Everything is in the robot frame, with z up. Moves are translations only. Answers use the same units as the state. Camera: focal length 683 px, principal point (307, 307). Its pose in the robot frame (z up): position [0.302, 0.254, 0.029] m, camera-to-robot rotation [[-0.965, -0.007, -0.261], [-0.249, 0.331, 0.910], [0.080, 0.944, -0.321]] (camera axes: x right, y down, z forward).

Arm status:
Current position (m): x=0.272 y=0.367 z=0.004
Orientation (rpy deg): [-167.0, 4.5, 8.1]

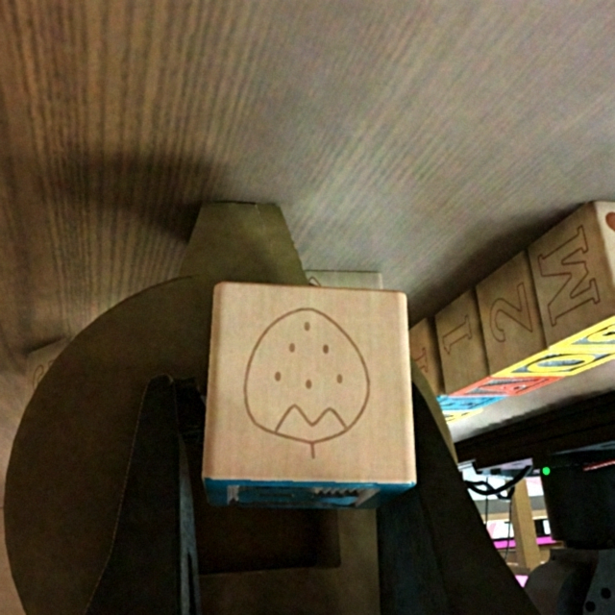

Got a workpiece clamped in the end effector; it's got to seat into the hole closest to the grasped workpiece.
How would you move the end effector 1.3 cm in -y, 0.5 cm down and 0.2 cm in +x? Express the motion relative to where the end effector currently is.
x=0.002 y=-0.013 z=-0.005

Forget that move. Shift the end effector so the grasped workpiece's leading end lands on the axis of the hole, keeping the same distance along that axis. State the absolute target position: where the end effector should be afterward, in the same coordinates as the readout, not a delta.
x=0.278 y=0.367 z=0.013
